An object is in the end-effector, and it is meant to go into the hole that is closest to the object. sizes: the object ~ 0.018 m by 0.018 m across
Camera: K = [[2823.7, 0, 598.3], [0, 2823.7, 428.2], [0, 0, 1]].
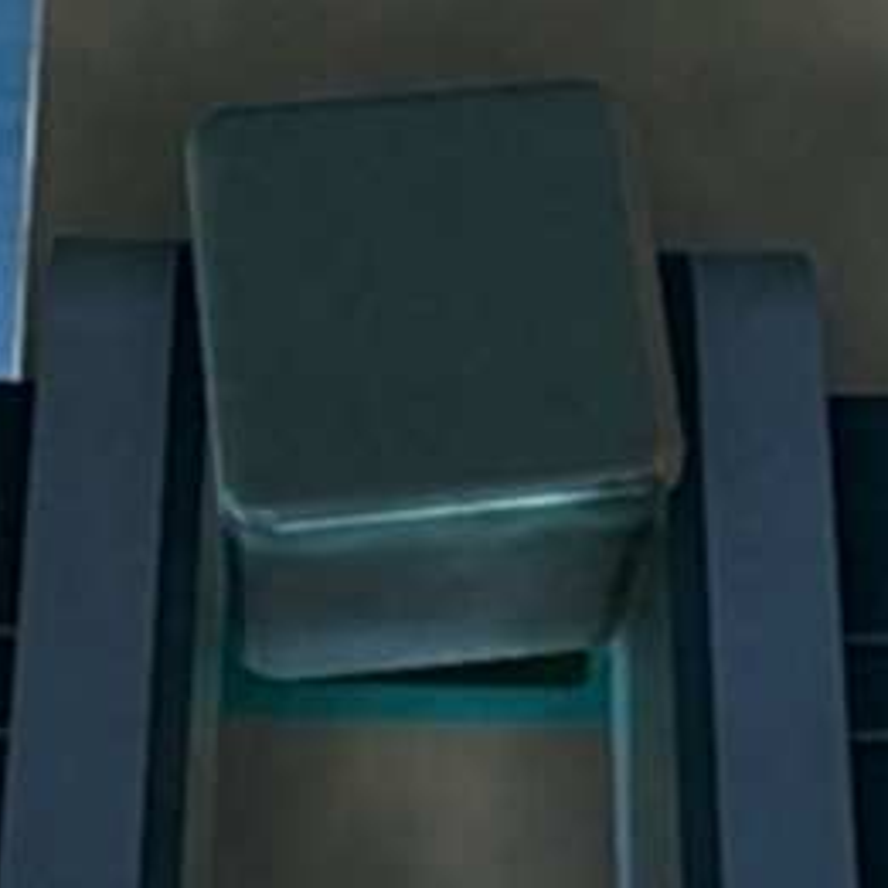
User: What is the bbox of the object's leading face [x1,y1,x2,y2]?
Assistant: [204, 289, 632, 690]

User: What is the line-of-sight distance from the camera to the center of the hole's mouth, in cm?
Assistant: 14.6 cm

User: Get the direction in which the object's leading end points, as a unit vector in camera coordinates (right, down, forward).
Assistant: [-0.09, 0.35, 0.93]

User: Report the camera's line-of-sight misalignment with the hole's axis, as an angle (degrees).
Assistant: 12

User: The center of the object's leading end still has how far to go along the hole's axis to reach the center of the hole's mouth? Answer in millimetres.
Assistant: Unclear when looking along the axis: about 7 to 22 mm. A look from the side would help.

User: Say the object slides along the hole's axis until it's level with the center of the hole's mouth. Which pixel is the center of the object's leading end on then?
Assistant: (411, 543)

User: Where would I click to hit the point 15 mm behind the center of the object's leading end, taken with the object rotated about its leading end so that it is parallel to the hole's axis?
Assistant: (420, 406)

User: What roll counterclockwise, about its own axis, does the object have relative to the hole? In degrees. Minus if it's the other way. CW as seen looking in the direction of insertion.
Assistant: 8

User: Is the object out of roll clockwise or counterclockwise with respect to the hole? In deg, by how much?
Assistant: 8° counterclockwise

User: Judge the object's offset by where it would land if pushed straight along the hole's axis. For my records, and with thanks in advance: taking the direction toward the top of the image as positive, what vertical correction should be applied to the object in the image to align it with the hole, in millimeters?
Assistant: +2.2 mm

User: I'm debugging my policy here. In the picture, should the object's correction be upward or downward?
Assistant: Upward

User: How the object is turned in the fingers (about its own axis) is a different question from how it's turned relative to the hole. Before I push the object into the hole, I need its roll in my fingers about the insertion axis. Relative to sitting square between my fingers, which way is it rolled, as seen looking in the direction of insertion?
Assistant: Counterclockwise

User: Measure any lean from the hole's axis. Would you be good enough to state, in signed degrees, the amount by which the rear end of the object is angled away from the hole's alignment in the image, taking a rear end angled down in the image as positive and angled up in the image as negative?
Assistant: -7°

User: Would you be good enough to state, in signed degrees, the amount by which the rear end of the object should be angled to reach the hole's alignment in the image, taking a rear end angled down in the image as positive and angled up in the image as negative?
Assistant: +7°
